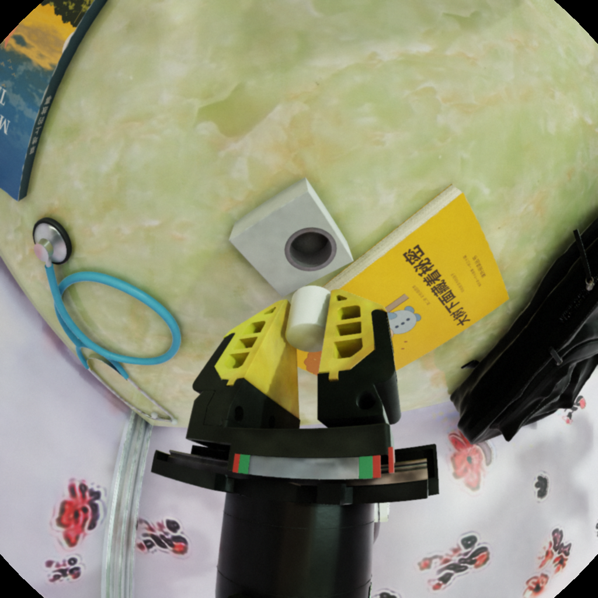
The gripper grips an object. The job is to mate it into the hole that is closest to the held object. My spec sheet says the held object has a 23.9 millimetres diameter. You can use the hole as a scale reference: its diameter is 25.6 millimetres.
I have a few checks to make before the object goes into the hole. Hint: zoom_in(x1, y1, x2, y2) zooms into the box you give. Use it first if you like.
zoom_in(230, 200, 430, 400)
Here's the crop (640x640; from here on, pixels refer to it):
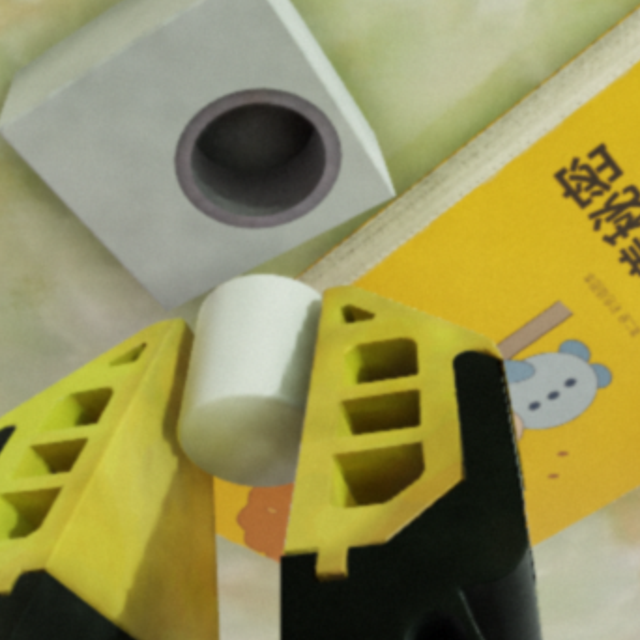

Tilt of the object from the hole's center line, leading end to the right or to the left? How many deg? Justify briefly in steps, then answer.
Leading end at (267, 327)
20 mm back along its center line: (257, 415)
If it were straight, that would be at (277, 414)
The difference has a component of 19.4 px to the left
At about 6.39 px/mm, that's 19.4 / 6.39 = 3.0 mm
Its tail end leans asin(3.0 / 20) = 9° that way, so its leading end points to the right
So: 9° right

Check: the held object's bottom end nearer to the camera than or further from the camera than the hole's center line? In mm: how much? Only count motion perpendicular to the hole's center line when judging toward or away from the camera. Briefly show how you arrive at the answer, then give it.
Leading end at (267, 327), hole at (258, 162)
Gap along the axis ≈ 29.6 mm
Pushed straight in, it lands at (255, 224)
Its miss has a component of 61.3 px further from the camera
Scale that way ≈ 4.22 px/mm
Offset = 61.3 / 4.22 = 14.5 mm
So: 14.5 mm further
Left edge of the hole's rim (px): (191, 170)
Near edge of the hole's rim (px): (251, 103)
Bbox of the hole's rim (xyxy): [191, 103, 326, 216]
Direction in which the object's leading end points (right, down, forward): [0.11, -0.69, 0.72]
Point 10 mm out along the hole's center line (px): (262, 192)
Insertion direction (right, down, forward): [-0.04, -0.68, 0.73]
